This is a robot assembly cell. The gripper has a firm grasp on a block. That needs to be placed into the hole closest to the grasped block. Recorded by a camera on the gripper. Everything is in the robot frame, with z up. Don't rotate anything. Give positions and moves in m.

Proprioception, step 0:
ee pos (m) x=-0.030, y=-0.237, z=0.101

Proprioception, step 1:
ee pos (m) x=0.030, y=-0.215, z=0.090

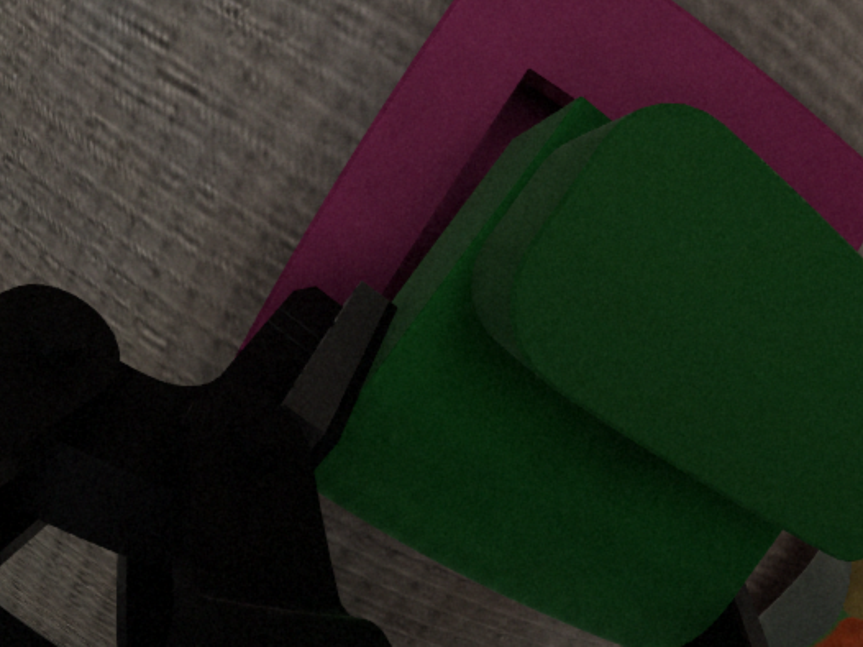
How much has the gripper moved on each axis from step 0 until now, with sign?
x=0.060, y=0.022, z=-0.011
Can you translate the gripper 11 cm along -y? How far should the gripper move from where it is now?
x=0.000, y=-0.110, z=0.000
